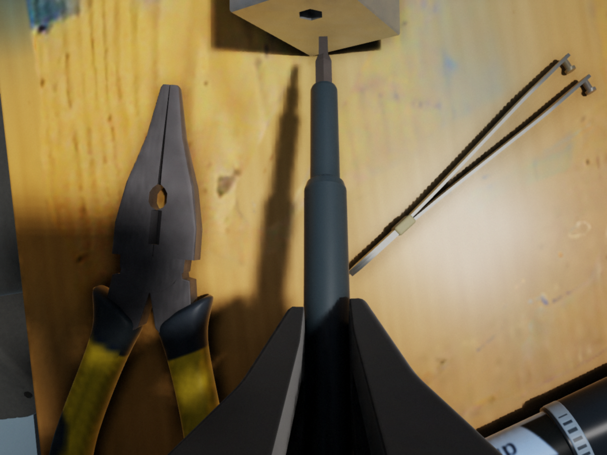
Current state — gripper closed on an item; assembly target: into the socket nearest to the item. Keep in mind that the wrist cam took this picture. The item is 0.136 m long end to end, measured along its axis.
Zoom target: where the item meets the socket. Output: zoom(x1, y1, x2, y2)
zoom(260, 0, 420, 160)
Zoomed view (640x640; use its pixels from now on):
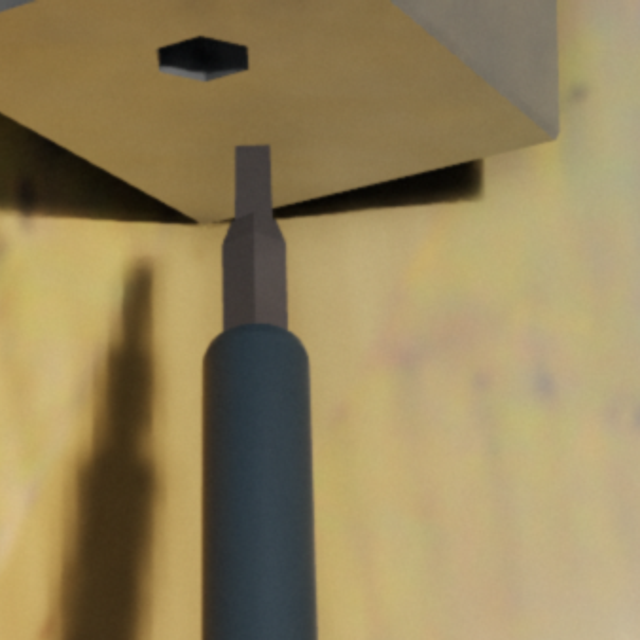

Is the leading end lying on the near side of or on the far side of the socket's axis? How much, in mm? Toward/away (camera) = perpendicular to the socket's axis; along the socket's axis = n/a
far side, 3 mm

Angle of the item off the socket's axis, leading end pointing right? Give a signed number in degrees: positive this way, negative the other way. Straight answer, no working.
0

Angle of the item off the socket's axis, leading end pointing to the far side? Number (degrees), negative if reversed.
21

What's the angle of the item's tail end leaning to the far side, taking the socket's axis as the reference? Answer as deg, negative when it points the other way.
-21
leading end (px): x=252, y=147
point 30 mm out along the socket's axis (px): x=211, y=492
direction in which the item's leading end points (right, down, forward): [0.00, -0.92, 0.38]
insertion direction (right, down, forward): [-0.02, -1.00, 0.03]
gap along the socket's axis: 5 mm
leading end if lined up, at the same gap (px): x=204, y=133
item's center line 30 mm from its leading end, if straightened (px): x=261, y=573
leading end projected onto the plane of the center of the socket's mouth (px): x=251, y=74
